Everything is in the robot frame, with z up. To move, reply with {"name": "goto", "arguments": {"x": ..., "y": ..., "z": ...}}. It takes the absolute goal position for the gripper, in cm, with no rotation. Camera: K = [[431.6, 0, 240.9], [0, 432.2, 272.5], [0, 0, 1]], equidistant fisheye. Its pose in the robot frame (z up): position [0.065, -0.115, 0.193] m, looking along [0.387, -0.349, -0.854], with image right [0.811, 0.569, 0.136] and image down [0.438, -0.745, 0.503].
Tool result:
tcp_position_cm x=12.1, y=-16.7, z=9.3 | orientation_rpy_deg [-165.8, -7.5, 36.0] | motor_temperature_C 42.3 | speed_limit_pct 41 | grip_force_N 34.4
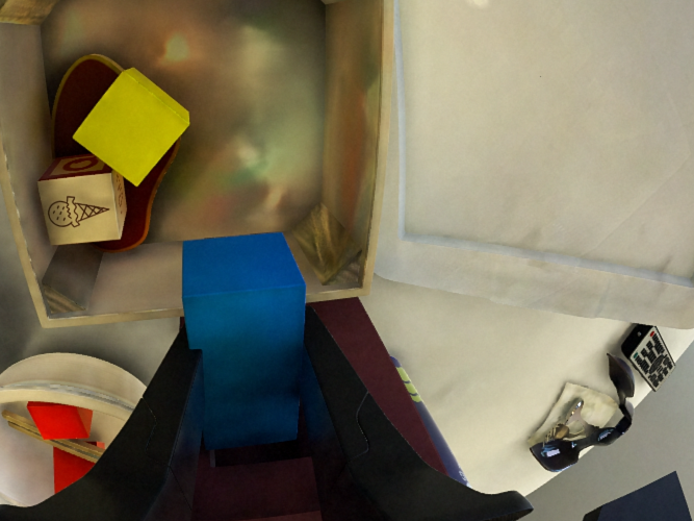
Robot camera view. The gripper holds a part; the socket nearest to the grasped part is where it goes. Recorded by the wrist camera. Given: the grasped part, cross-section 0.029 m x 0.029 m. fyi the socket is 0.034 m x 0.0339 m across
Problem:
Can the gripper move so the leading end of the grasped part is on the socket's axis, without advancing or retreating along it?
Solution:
{"name": "goto", "arguments": {"x": 12.4, "y": -16.5, "z": 9.6}}
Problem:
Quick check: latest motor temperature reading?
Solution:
42.3 C
